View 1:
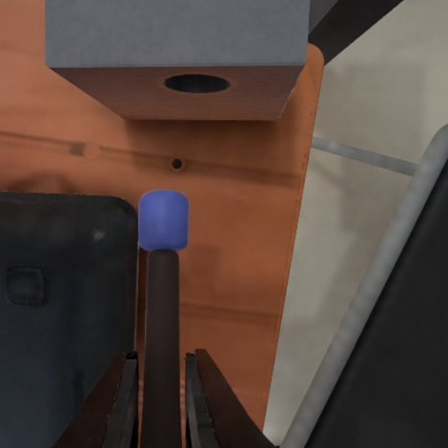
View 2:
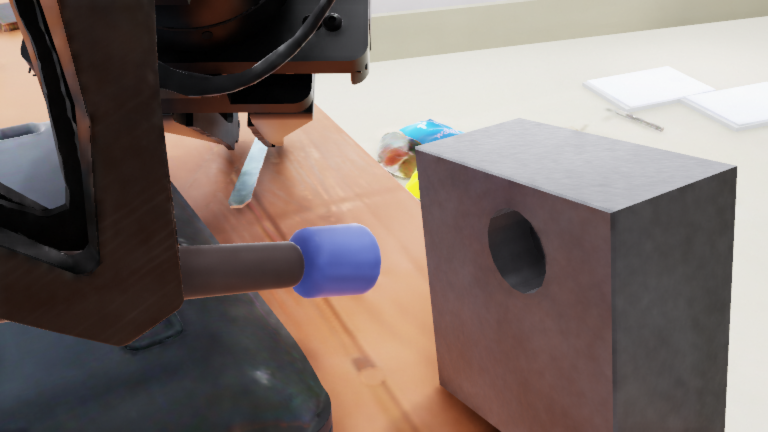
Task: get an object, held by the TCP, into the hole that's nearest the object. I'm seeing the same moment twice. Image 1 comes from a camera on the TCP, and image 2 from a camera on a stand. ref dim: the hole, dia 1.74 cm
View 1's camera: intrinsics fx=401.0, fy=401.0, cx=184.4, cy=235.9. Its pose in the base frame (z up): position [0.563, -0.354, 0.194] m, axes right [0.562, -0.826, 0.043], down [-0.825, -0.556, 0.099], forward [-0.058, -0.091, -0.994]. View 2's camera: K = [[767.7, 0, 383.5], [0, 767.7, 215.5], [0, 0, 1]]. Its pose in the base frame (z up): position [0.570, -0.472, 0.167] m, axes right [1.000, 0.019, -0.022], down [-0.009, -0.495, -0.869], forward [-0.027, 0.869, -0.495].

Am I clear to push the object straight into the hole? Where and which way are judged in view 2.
No. Swing the object's tail end 11.6° toward the bottom of the picture and 10.8° to the far side, pivoting on its leading end. Move the object 8.1 mm toward the bottom of the picture and 3.3 mm to the near side. Then slide it straight in.

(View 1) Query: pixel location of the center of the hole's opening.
(196, 84)

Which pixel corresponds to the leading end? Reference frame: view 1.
(164, 194)

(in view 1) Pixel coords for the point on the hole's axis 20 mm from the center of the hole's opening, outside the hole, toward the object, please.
(193, 161)

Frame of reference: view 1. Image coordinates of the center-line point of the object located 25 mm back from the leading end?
(162, 291)

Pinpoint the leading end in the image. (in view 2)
(367, 258)

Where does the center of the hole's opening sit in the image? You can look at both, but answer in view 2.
(515, 251)

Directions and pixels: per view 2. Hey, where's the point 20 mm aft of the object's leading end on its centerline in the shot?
(269, 266)

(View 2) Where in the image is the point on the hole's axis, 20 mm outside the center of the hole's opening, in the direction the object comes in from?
(430, 282)

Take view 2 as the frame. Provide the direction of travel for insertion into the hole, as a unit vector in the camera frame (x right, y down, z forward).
[0.86, -0.27, 0.44]

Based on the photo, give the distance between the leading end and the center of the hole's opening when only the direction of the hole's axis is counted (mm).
28.9

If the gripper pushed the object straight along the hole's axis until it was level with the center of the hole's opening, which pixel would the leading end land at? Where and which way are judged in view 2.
(492, 215)

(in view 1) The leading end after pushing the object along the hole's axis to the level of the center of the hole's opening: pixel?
(167, 78)
